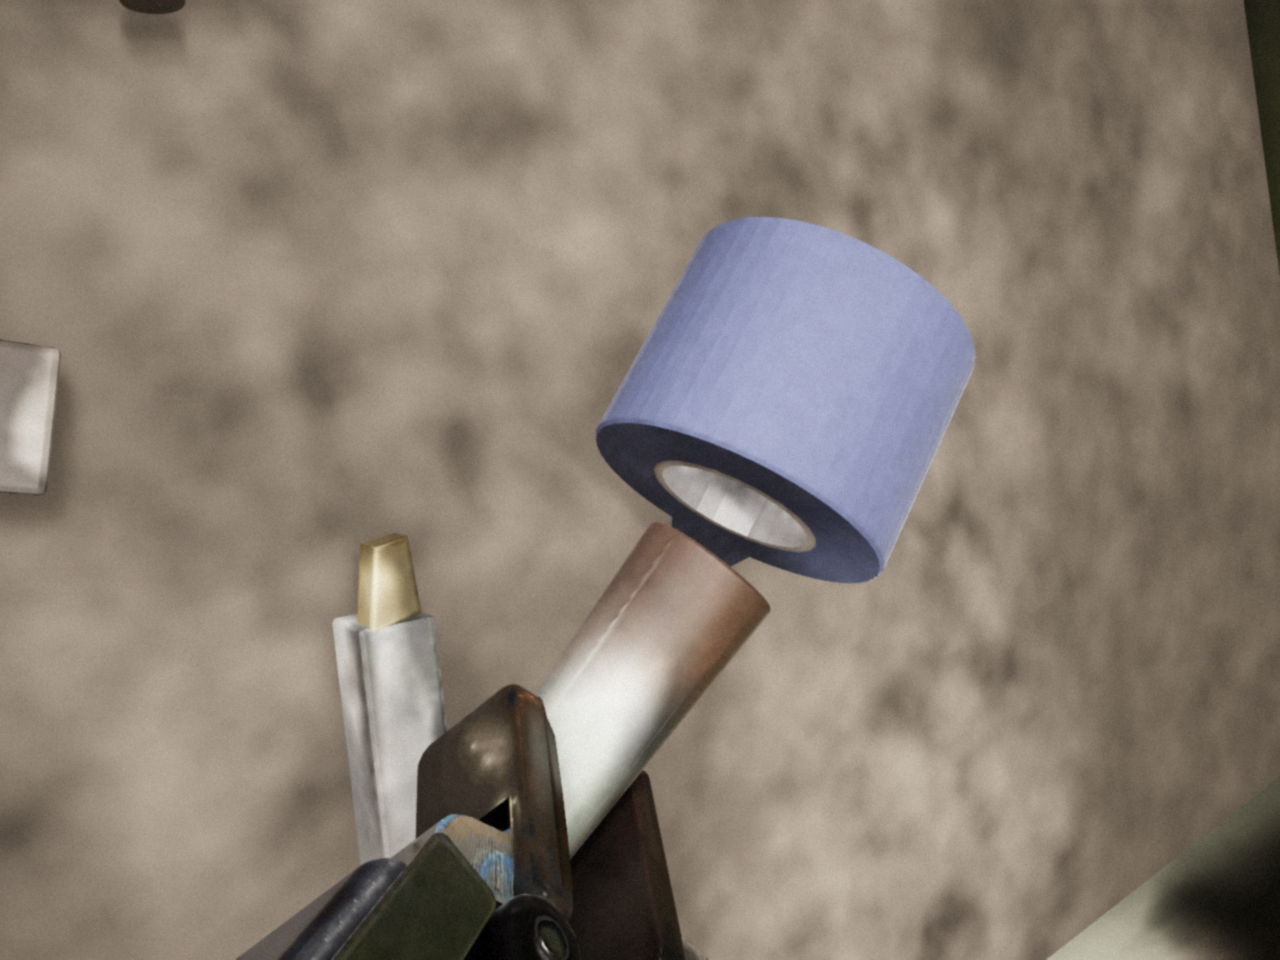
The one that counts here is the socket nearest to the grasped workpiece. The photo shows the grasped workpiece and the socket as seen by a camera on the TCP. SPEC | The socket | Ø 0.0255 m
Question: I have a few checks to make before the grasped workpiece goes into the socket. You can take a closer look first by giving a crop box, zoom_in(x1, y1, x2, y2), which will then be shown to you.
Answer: zoom_in(310, 340, 870, 900)
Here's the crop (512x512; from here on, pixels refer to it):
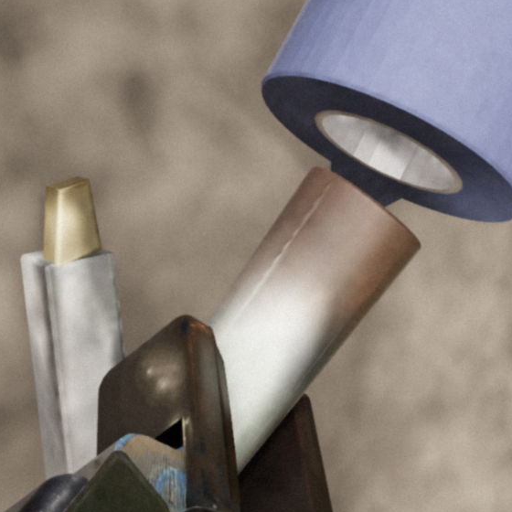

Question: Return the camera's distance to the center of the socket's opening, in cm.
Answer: 17.1 cm

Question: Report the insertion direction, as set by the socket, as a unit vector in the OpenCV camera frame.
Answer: [0.45, -0.85, 0.26]

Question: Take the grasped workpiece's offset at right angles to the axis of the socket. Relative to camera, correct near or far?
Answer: Far

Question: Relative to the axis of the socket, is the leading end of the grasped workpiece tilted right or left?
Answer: Right

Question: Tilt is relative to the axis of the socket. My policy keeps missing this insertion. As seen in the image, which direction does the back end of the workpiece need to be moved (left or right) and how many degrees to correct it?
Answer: Right, 10 degrees

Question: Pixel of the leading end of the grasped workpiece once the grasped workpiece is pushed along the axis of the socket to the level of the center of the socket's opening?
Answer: [395, 149]

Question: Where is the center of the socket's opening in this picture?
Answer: [387, 153]

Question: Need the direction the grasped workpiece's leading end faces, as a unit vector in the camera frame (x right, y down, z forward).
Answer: [0.60, -0.78, 0.15]

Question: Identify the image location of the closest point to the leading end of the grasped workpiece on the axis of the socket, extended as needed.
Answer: [359, 207]

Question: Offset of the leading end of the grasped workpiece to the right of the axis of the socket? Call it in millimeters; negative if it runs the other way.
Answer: 0.9

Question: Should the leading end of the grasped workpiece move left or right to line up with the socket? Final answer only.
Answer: Left

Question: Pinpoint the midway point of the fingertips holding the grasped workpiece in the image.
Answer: [206, 382]

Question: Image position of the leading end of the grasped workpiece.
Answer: [367, 205]

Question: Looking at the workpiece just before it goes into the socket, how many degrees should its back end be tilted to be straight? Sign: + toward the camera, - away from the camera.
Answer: +6°

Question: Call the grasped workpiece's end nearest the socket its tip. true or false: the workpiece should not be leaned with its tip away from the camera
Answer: false

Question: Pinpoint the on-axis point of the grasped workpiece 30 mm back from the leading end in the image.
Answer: [257, 351]
